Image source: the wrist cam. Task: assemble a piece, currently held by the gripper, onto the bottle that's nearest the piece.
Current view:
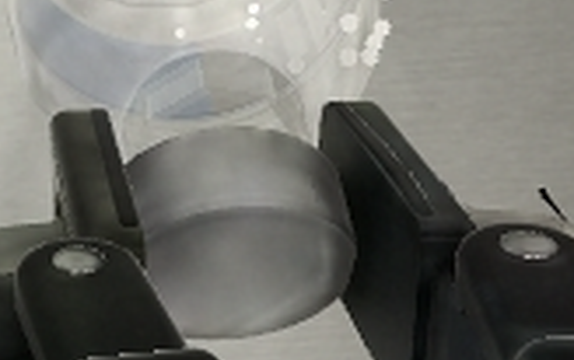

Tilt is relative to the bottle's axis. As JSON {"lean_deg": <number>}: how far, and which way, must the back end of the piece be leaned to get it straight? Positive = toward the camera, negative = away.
{"lean_deg": 21}
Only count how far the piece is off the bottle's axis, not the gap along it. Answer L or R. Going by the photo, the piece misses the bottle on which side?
L
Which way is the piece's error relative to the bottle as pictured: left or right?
Left
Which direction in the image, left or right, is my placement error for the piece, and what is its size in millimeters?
Left, 1.2 mm
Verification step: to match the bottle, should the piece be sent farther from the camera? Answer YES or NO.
YES
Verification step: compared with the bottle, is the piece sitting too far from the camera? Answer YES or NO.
NO
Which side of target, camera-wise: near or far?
Near.
